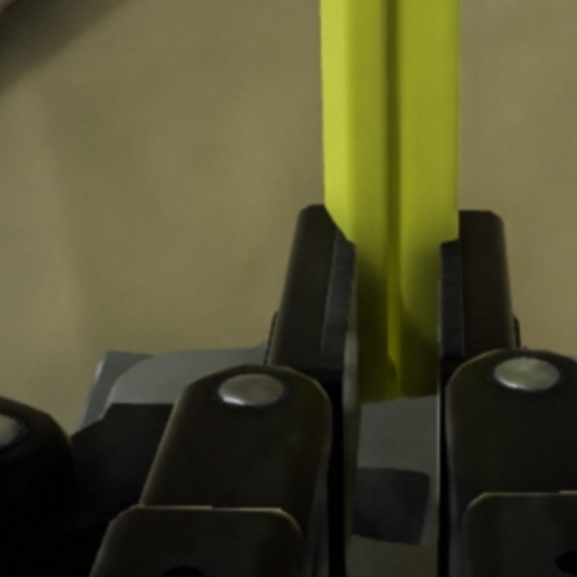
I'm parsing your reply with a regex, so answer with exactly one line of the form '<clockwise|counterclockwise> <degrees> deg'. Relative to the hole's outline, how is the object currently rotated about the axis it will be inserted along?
counterclockwise 17 deg

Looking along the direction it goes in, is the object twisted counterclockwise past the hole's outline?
Yes.

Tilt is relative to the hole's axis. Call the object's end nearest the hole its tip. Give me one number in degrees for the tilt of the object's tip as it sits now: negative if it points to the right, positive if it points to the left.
-7°

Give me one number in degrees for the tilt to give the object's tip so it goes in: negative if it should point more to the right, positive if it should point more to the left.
+7°

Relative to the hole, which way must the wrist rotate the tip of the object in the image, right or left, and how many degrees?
Left, 7 degrees

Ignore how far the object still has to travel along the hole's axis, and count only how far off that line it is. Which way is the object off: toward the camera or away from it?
Away from the camera, 1 mm.

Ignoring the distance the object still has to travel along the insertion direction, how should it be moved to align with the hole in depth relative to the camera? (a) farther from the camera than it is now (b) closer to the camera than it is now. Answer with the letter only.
b

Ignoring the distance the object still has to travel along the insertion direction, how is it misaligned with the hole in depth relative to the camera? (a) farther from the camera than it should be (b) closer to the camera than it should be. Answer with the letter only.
a

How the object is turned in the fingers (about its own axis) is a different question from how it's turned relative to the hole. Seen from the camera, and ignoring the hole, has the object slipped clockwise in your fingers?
No
